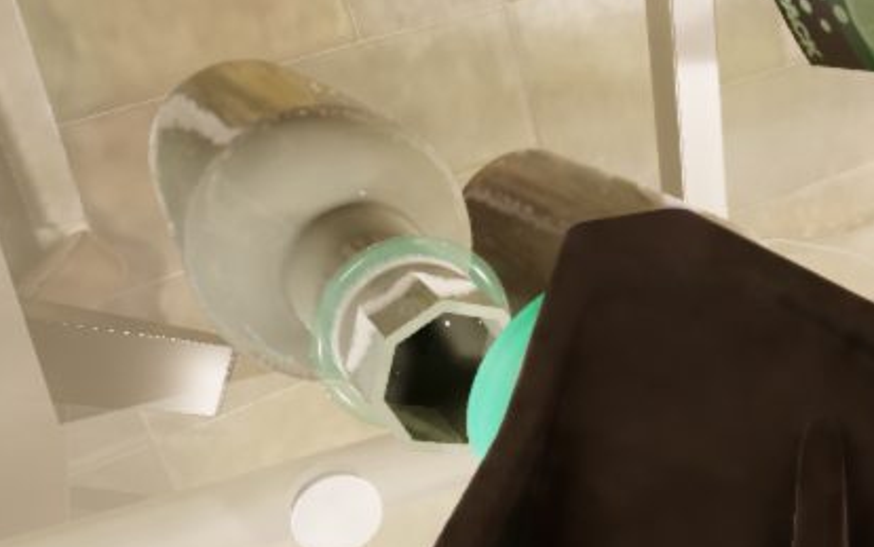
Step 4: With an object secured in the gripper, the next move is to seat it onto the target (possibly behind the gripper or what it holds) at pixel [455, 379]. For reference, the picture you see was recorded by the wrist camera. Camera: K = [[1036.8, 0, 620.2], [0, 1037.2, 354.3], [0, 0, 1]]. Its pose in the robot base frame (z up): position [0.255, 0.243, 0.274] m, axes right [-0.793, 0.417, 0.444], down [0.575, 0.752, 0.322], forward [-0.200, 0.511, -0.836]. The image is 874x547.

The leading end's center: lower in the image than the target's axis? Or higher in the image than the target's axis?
higher

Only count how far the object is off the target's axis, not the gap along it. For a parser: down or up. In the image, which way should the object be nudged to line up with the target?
down

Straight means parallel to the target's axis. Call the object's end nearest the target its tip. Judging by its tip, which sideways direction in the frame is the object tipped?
Left

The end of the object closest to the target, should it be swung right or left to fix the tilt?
It should be swung right.

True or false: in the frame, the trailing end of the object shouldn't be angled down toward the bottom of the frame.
True

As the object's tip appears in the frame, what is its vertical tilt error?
Tip tilted up

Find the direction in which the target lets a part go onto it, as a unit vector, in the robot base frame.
[0.00, 0.00, -1.00]

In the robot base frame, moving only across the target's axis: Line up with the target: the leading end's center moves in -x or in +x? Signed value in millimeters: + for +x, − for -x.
+8.6

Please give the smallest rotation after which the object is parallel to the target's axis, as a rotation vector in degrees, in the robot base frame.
[16, 3, 0]

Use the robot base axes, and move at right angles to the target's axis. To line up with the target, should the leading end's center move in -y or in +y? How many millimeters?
+y, 2.4 mm

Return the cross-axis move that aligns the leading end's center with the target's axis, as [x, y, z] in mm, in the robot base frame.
[8.6, 2.4, 0.0]

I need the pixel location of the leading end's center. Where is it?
(576, 382)

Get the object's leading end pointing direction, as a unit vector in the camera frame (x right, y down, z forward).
[-0.58, -0.48, 0.66]

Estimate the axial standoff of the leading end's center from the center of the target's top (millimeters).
20.7 mm

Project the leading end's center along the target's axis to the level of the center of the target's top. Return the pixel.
(505, 322)

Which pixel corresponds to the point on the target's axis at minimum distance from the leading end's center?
(519, 449)
